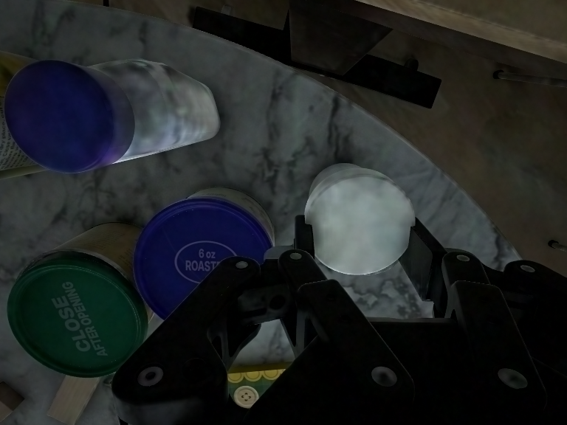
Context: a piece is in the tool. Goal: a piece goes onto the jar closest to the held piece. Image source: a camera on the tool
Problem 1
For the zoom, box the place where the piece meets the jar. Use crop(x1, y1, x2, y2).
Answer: crop(220, 70, 460, 310)
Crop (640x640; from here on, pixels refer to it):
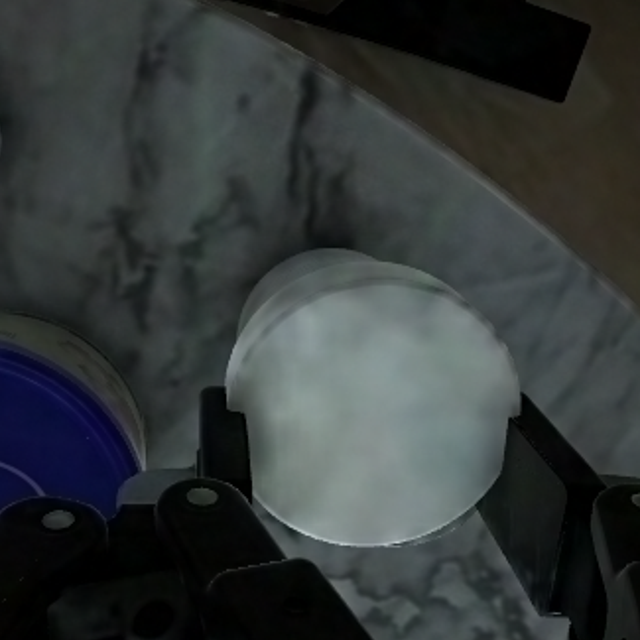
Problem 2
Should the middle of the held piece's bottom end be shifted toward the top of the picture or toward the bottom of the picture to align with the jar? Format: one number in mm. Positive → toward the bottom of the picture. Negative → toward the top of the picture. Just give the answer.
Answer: 12
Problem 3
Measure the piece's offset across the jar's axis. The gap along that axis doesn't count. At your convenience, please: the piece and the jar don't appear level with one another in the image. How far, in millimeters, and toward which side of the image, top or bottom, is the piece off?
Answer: Toward the top, 12 mm
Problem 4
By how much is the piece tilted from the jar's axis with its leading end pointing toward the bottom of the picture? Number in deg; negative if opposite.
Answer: -4
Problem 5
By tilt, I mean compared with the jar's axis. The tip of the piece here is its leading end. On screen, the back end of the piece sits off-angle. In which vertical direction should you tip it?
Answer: Up
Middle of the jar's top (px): [397, 445]
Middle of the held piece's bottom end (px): [359, 391]
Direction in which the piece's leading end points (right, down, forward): [0.02, -0.32, 0.95]
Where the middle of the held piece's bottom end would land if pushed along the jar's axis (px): [353, 382]
